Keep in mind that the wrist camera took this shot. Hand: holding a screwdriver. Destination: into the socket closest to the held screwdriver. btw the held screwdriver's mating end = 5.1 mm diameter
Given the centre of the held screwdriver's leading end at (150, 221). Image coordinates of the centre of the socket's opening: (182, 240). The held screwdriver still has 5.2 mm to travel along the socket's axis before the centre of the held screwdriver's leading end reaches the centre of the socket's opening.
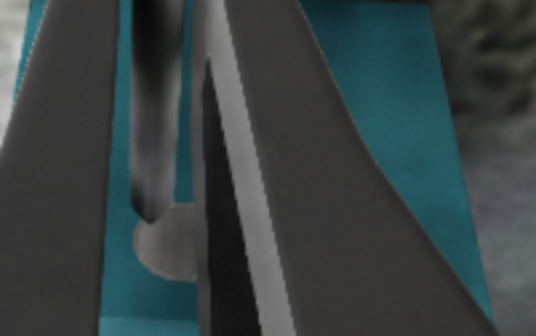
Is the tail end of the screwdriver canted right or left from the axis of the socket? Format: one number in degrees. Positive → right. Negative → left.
0

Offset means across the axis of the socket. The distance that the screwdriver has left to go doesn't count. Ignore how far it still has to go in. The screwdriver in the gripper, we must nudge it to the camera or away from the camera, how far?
Away from the camera, 1.6 mm.

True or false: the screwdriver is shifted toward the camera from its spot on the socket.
True

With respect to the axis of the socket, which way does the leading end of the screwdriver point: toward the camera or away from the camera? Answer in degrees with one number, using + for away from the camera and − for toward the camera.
+7

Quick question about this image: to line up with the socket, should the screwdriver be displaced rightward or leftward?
It should be displaced rightward.

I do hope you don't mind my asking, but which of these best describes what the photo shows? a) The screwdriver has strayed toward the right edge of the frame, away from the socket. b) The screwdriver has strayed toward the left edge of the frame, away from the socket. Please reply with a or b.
b

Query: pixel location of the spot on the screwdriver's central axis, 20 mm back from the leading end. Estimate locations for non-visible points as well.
(154, 117)

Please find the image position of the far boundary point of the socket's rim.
(184, 206)

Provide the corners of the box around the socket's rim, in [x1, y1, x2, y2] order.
[138, 206, 226, 276]

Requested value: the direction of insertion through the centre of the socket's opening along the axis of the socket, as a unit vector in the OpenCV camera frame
[-0.05, 0.75, 0.66]

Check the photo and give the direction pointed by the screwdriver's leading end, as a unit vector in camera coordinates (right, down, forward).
[-0.03, 0.66, 0.75]

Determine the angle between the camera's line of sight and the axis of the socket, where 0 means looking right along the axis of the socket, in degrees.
39

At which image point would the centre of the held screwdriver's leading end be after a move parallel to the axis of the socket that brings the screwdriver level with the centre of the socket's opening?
(148, 249)
